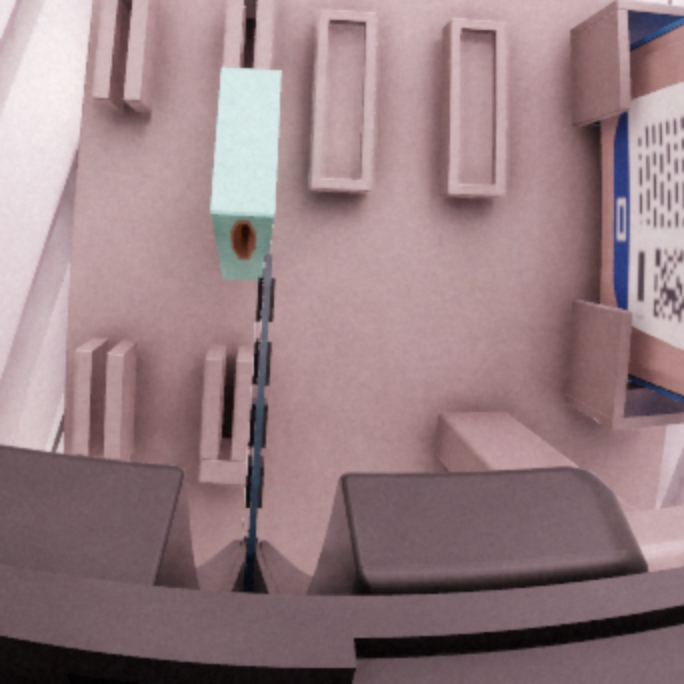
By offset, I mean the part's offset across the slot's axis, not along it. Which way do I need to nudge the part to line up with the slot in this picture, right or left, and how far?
Left, 5.3 mm
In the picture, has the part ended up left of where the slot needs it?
No
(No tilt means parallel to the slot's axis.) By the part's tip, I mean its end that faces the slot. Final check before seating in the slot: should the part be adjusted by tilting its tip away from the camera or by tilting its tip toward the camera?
It should be adjusted by tilting its tip 8° away from the camera.
